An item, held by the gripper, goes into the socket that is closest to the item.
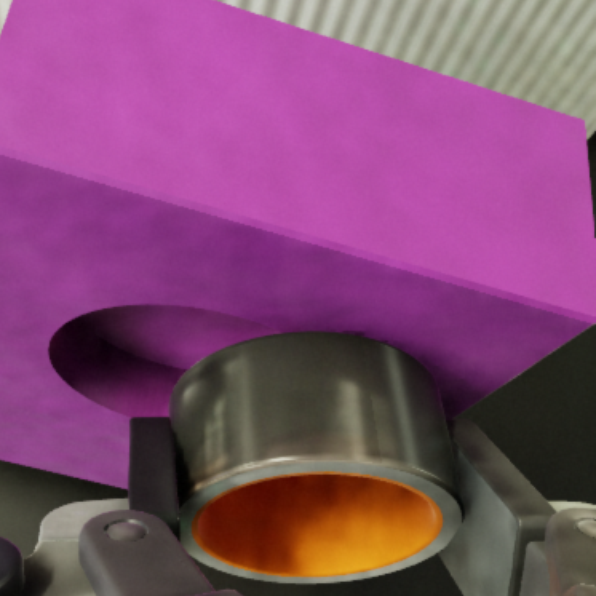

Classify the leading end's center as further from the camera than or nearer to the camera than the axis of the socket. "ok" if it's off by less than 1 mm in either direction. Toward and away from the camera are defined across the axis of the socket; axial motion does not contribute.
nearer
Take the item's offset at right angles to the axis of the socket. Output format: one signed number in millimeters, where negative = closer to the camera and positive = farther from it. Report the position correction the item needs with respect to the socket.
3.4
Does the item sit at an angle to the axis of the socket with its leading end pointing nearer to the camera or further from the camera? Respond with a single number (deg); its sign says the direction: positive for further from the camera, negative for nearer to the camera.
8
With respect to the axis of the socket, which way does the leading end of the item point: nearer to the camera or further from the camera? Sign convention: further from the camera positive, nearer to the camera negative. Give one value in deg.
8
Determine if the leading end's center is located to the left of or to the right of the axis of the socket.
right
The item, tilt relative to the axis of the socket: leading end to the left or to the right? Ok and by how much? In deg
left, 7°
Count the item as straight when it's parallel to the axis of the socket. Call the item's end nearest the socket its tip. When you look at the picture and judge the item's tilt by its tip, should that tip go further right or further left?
The tip should go further right.
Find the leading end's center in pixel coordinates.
(302, 406)
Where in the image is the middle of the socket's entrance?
(191, 377)
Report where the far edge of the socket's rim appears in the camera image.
(190, 432)
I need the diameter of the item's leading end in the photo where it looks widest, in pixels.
270 px
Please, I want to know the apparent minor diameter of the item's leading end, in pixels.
140 px
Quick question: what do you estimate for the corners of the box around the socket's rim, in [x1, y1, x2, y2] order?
[49, 304, 335, 434]
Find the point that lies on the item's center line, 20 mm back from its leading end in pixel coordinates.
(310, 513)
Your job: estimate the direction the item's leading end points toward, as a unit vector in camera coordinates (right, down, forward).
[0.01, -0.78, 0.62]
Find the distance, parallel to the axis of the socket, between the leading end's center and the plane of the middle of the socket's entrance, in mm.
4.4 mm
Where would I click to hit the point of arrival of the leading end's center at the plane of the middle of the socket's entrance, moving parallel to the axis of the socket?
(304, 383)
